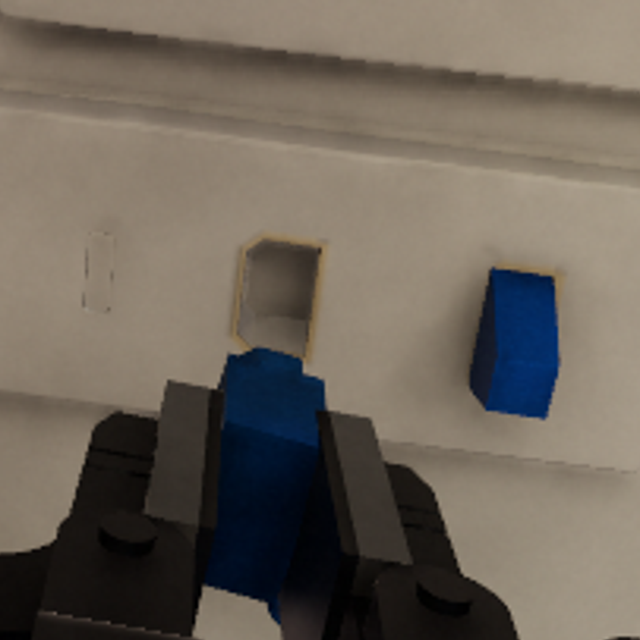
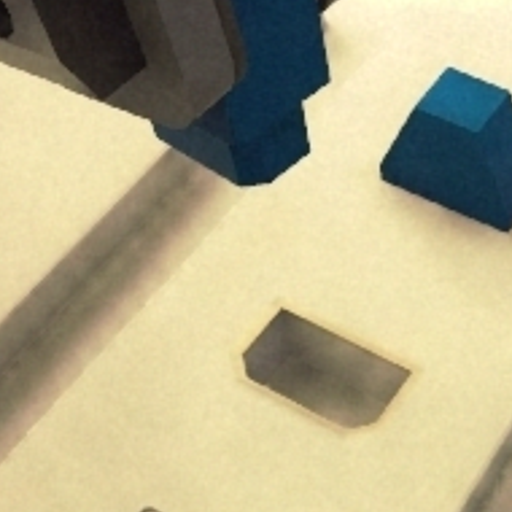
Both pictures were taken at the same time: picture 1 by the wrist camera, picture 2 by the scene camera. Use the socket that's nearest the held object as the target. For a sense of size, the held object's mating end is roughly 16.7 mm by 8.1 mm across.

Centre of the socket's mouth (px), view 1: [276, 299]
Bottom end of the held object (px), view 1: [253, 405]
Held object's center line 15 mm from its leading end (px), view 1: [252, 464]
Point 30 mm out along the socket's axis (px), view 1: [268, 407]
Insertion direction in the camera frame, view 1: [0.10, -0.44, 0.89]
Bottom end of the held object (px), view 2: [226, 141]
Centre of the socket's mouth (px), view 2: [321, 370]
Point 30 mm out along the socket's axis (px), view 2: [304, 218]
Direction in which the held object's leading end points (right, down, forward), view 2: [0.10, 0.67, 0.73]
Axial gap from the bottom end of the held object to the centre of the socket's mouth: 40.3 mm
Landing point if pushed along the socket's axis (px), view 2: [266, 360]
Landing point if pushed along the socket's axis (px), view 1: [267, 258]
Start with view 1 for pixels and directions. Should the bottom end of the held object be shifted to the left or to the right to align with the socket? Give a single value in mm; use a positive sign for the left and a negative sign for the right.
-2.0
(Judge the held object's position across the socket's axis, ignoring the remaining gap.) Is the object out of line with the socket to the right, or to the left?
left
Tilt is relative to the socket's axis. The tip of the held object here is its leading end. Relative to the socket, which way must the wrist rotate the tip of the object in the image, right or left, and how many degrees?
Right, 2 degrees
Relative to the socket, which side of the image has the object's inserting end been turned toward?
Left
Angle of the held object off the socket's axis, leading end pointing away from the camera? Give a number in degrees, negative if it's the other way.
7
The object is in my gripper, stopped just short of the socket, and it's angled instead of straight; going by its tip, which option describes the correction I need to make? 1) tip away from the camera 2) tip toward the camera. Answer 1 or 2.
2
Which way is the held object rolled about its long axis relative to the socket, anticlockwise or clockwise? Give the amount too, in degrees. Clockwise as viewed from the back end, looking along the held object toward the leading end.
11 deg clockwise
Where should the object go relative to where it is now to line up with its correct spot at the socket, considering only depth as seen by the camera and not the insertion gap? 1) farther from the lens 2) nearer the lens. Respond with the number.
1
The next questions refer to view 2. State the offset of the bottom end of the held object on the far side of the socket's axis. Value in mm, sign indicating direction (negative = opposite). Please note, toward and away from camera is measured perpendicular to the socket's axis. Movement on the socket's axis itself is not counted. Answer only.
2.8
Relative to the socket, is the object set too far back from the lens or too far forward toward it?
Too far back from the lens, 2.8 mm.
